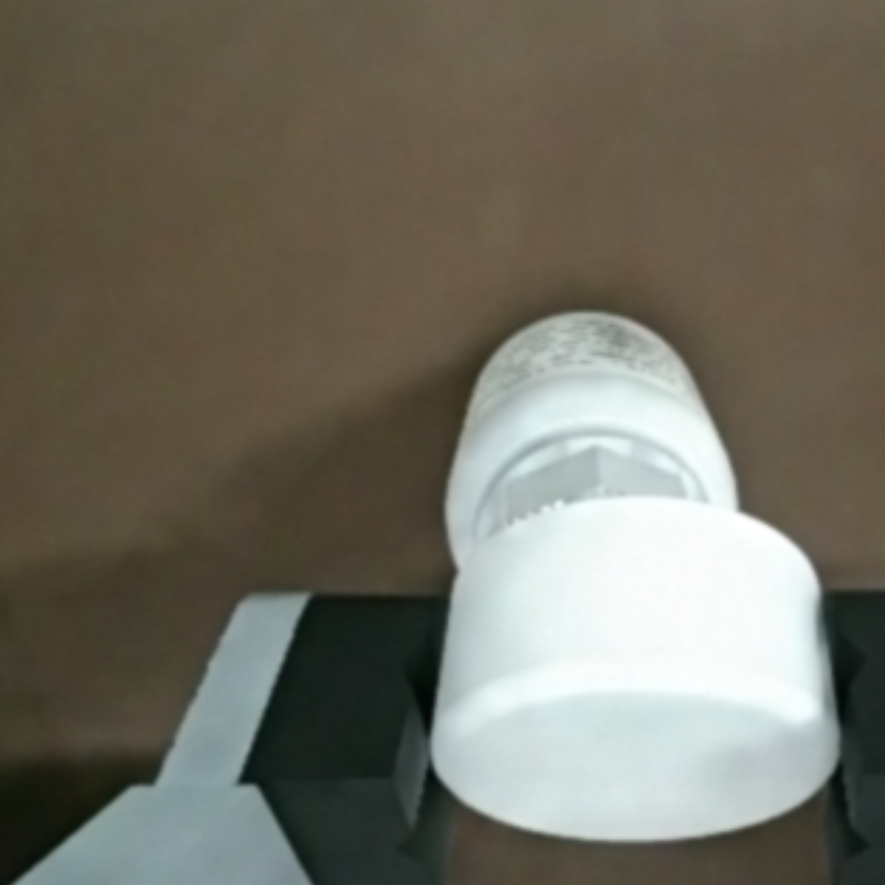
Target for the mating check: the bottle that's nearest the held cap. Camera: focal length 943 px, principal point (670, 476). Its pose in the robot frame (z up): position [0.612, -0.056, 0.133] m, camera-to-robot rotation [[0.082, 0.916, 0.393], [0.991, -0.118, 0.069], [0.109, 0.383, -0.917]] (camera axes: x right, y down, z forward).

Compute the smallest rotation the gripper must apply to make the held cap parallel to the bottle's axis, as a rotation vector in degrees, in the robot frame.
[-7, -27, 0]
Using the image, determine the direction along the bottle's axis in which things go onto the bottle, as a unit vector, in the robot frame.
[0.00, 0.00, -1.00]
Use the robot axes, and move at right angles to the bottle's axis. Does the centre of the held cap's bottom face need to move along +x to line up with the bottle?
yes
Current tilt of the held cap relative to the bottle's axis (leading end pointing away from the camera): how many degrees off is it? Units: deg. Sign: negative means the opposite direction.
-27
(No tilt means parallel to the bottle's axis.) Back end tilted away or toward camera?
away
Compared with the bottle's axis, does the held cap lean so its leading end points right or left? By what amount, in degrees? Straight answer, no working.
right, 6°
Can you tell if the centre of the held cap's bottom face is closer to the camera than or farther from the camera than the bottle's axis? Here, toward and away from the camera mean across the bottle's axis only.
closer
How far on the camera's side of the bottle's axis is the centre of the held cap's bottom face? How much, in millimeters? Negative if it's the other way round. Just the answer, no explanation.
+6.2
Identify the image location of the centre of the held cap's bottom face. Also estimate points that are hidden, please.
(637, 606)
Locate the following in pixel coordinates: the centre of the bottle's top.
(601, 603)
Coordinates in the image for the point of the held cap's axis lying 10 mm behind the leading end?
(637, 720)
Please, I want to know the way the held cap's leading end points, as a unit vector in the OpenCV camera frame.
[-0.02, -0.77, 0.64]
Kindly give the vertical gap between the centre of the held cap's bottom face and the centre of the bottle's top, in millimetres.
11.7 mm
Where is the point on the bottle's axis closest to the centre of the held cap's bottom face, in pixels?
(607, 673)
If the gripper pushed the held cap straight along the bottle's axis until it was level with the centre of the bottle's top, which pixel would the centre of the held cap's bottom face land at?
(627, 542)
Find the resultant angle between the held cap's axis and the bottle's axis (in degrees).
28°
